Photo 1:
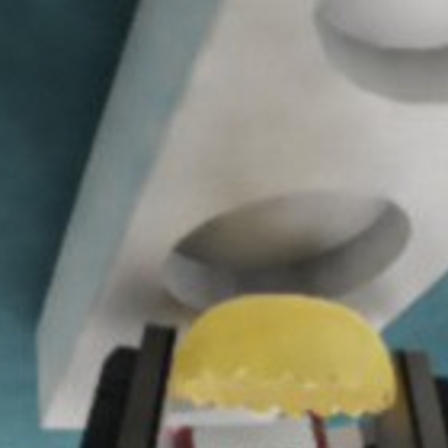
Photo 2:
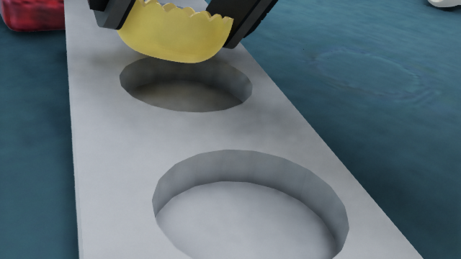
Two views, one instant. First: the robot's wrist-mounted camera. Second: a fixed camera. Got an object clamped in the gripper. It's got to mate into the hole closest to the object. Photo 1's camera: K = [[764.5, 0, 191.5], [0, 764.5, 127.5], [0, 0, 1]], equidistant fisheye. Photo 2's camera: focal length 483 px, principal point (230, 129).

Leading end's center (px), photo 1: (287, 310)
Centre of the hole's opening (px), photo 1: (288, 260)
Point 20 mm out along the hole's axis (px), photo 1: (308, 354)
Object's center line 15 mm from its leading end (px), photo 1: (282, 378)
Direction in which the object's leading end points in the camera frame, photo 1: [0.11, -0.87, 0.47]
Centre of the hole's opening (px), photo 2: (187, 80)
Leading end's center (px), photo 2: (165, 55)
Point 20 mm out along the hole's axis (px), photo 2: (191, 29)
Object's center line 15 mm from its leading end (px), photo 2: (172, 18)
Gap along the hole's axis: 4 mm
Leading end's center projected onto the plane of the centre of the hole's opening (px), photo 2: (164, 63)
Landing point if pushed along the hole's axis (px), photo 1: (284, 295)
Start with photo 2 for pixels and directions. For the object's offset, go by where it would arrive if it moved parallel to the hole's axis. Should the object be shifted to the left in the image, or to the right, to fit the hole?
It should be shifted to the right.
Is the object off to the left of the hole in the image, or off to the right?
It's off to the left.
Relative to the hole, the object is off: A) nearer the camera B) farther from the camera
B
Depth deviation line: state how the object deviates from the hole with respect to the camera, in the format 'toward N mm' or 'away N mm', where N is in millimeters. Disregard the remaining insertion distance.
away 14 mm
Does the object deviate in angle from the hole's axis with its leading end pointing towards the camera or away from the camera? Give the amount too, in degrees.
Towards, 15 deg
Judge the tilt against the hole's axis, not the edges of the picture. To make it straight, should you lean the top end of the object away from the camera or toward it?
toward
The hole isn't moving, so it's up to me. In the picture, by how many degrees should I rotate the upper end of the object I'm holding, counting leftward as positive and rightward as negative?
7°
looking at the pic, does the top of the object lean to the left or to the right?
right
